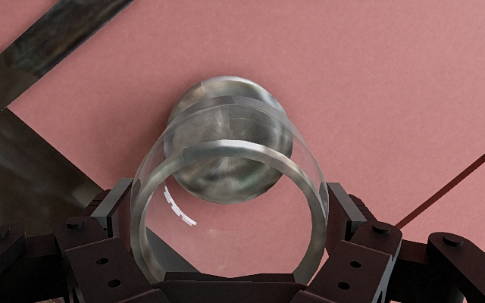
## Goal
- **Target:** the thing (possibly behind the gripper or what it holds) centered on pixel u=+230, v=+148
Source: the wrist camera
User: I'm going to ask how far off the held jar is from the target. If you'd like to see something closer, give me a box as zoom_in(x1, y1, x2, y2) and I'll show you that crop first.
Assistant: zoom_in(120, 60, 330, 270)
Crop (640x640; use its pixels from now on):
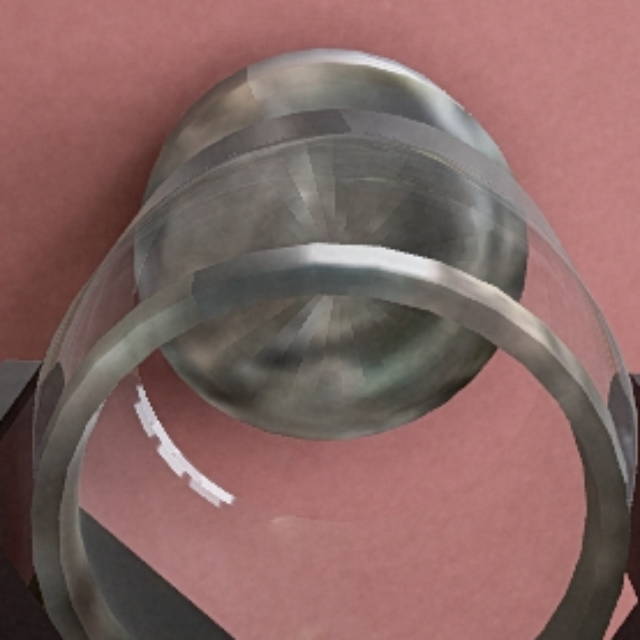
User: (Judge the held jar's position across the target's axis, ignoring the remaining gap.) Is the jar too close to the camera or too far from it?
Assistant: Too far
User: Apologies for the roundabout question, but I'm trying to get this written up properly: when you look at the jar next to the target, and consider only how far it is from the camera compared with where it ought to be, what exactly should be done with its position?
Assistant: Move it closer to the camera
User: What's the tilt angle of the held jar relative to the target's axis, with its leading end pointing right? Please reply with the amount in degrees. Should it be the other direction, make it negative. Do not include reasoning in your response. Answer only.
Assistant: 6
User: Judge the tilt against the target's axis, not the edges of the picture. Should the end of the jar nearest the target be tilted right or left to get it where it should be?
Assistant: left
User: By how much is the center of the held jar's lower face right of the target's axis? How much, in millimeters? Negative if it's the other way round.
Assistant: -1.9
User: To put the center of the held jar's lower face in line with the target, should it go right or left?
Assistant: Right
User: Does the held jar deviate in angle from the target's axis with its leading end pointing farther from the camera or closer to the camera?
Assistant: Farther
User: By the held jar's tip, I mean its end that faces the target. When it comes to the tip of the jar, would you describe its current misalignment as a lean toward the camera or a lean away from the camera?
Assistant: Away
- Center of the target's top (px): [336, 271]
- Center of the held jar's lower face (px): [342, 338]
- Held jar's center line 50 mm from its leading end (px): [334, 490]
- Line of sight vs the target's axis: 19 deg
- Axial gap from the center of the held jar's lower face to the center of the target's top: 13.1 mm
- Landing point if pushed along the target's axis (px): [335, 310]
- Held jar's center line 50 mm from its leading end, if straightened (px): [379, 490]
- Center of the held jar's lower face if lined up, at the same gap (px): [343, 296]
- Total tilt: 6 deg
